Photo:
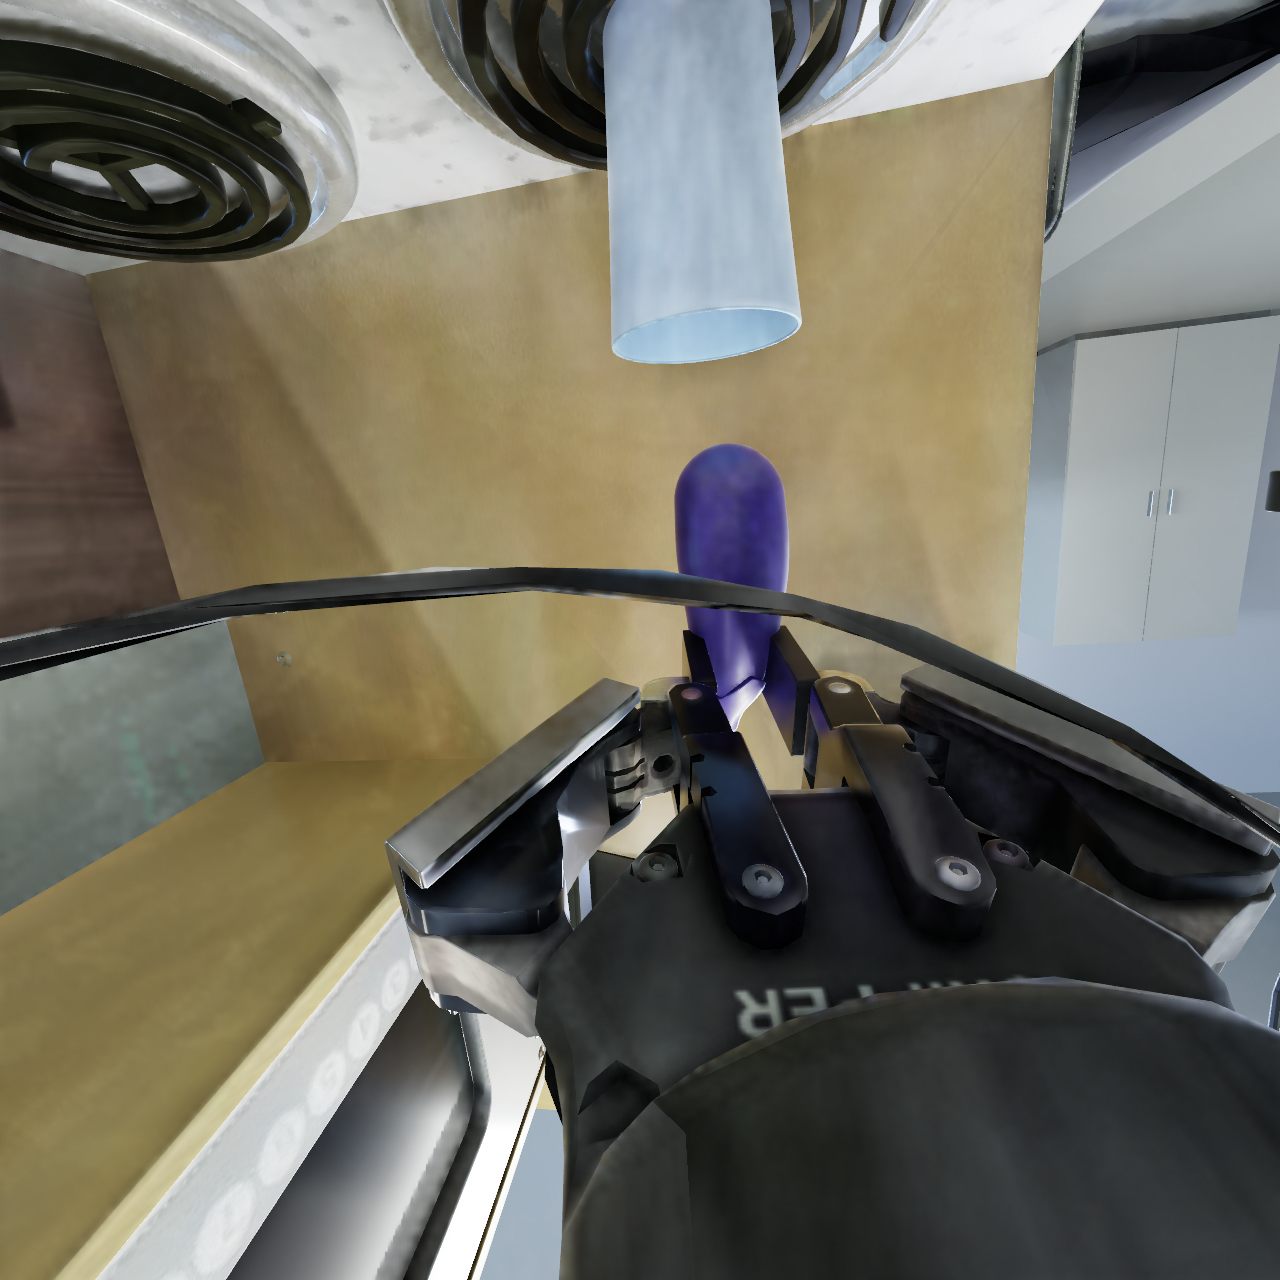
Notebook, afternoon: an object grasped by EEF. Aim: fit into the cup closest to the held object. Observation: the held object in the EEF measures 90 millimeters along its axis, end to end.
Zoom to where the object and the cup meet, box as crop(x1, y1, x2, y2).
crop(430, 250, 1150, 970)
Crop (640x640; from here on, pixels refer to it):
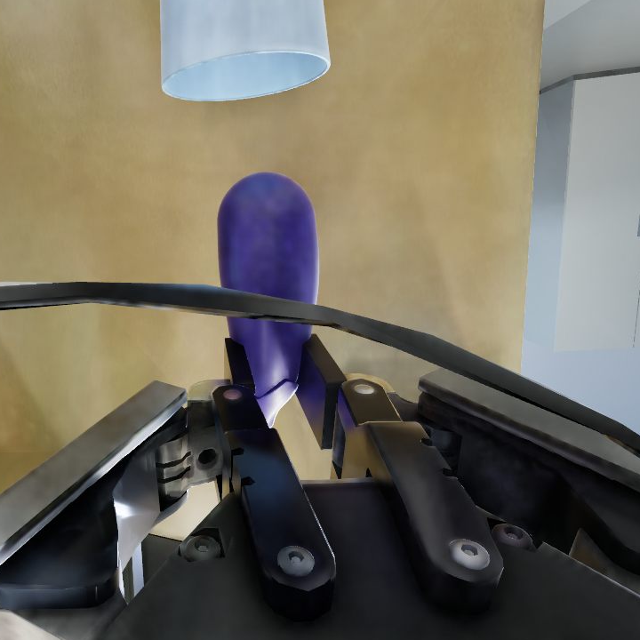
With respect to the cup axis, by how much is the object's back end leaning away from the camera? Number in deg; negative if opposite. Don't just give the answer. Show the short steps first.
Leading end at (261, 171)
50 mm back along its center line: (269, 330)
If it were straight, that would be at (271, 333)
The difference has a component of 2.5 px away from the camera
At about 0.66 px/mm, that's 2.5 / 0.66 = 3.8 mm
Its back end leans asin(3.8 / 50) = 4° that way, so its leading end points toward the camera
=> 4
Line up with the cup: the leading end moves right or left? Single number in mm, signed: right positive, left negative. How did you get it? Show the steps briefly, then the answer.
Leading end at (261, 171), cup at (244, 79)
Gap along the axis ≈ 26.0 mm
Pushed straight in, it lands at (256, 77)
Its miss has a component of 12.2 px right
Scale that way ≈ 3.49 px/mm
Offset = 12.2 / 3.49 = 3.5 mm
=> -3.5
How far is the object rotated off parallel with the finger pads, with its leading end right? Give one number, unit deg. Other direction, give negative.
-4
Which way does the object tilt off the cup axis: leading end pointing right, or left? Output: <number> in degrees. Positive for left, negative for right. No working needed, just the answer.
0
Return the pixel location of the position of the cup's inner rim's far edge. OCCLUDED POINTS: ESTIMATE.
(246, 97)
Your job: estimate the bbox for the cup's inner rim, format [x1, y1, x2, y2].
[166, 52, 326, 100]
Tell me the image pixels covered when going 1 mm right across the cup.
3.5
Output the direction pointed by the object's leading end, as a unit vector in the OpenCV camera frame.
[-0.10, -0.95, -0.31]
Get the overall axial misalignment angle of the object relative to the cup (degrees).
4
